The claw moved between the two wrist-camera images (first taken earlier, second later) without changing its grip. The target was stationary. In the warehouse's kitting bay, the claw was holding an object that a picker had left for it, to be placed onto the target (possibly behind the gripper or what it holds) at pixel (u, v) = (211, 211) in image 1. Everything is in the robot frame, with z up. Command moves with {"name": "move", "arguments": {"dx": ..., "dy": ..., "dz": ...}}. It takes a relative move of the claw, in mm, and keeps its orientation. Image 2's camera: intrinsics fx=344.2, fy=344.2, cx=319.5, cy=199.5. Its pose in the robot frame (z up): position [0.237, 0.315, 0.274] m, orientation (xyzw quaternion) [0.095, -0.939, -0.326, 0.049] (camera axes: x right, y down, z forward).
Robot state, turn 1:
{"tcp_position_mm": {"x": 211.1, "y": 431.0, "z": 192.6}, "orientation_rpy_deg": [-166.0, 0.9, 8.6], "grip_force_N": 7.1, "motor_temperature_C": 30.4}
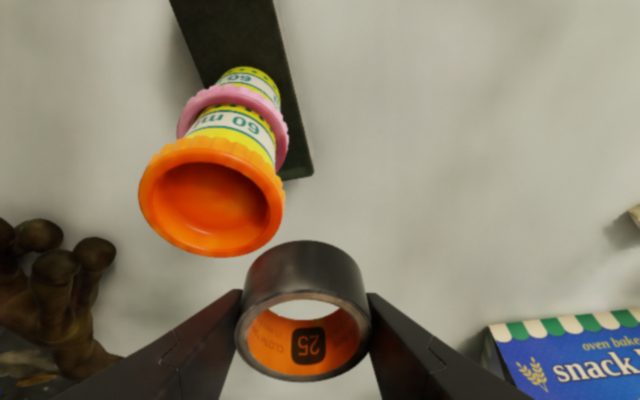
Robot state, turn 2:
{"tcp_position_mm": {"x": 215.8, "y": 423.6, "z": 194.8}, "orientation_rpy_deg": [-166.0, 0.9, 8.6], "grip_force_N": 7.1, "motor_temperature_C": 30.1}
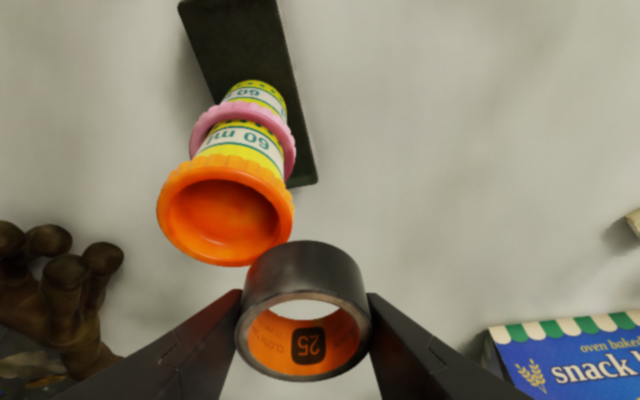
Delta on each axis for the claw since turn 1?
{"x": 4.7, "y": -7.4, "z": 2.2}
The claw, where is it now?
{"x": 215.8, "y": 423.6, "z": 194.8}
